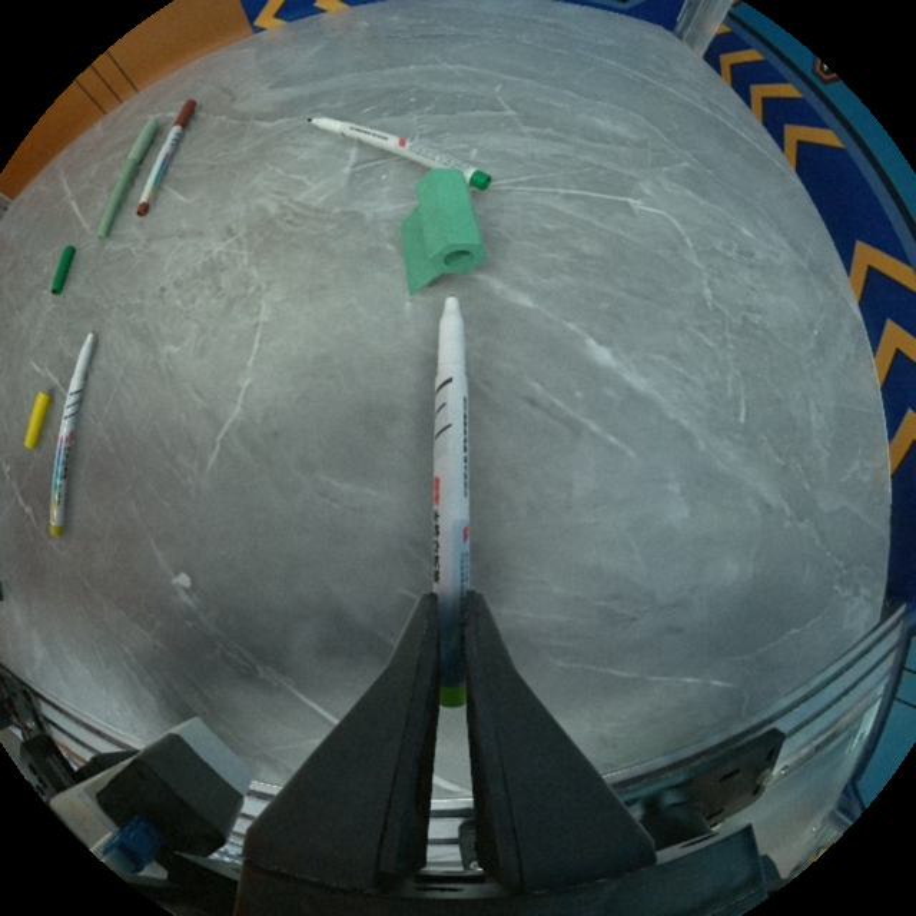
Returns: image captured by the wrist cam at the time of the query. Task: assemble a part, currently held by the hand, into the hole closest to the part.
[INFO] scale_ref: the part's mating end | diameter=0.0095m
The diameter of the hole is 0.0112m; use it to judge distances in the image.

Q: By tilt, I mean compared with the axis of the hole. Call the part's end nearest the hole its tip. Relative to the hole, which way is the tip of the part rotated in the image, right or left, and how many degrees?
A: Right, 9 degrees

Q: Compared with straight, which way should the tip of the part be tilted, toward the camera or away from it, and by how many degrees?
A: Toward the camera, 8°

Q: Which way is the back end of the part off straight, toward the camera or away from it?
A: Toward the camera, by 8°.

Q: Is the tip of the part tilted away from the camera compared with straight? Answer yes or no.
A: yes

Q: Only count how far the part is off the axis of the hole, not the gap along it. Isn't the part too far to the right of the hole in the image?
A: No

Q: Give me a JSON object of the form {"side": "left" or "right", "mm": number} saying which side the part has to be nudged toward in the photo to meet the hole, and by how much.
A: {"side": "right", "mm": 4.9}

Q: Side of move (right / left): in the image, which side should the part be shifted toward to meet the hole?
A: Right
